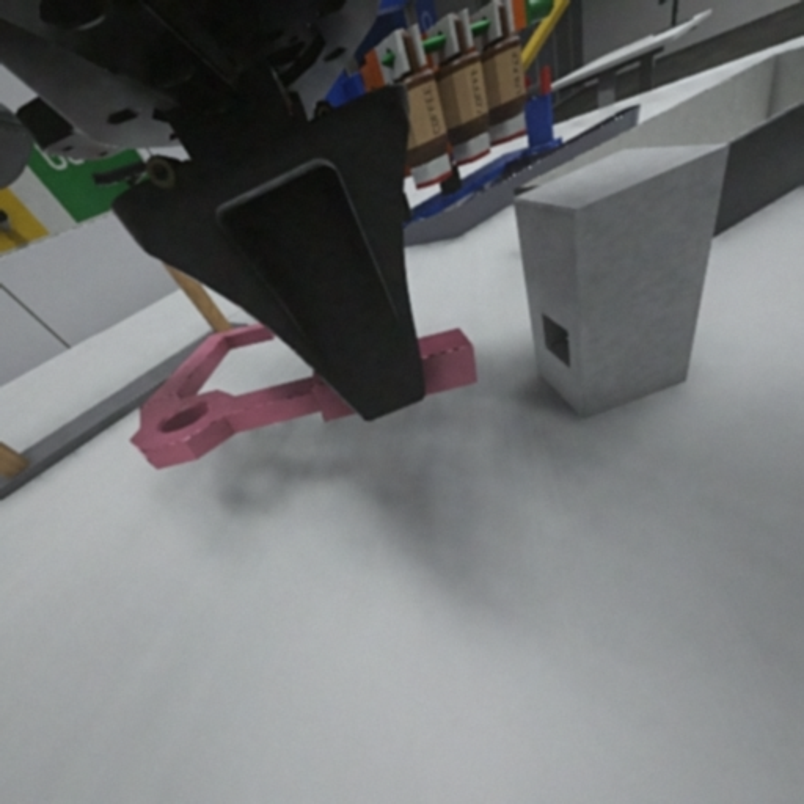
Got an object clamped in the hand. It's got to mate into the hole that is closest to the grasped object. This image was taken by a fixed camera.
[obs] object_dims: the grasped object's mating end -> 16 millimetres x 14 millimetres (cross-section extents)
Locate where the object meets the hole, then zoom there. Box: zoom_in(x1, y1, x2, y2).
zoom_in(420, 220, 630, 430)
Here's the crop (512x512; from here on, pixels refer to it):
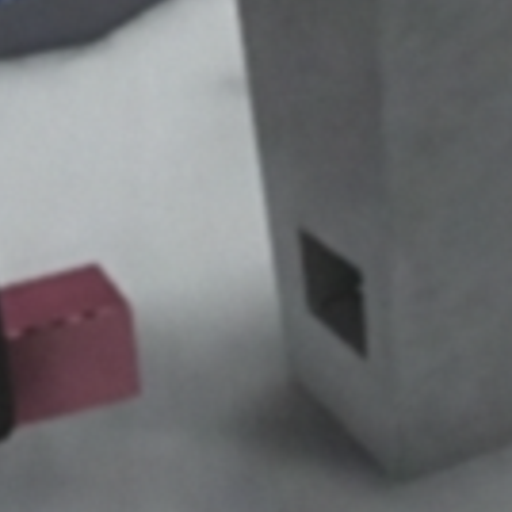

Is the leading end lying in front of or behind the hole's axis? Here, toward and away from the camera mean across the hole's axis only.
In front

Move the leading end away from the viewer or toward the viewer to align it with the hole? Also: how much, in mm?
3.7 mm away

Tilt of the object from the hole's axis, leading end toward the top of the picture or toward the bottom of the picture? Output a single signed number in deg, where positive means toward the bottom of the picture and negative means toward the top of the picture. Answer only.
7

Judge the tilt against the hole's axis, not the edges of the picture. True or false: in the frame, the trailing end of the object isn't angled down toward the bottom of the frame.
True

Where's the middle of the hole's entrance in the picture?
(332, 292)

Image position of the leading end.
(119, 327)

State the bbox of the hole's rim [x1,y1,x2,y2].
[297, 224, 368, 363]

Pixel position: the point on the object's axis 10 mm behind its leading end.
(49, 345)

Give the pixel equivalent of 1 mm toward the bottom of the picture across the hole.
7.1

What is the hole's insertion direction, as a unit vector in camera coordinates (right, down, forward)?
[0.93, -0.37, -0.08]

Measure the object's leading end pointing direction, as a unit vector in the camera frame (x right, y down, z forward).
[0.97, -0.25, 0.00]

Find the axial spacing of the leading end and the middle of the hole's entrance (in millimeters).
29.7

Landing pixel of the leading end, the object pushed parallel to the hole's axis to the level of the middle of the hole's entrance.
(325, 244)
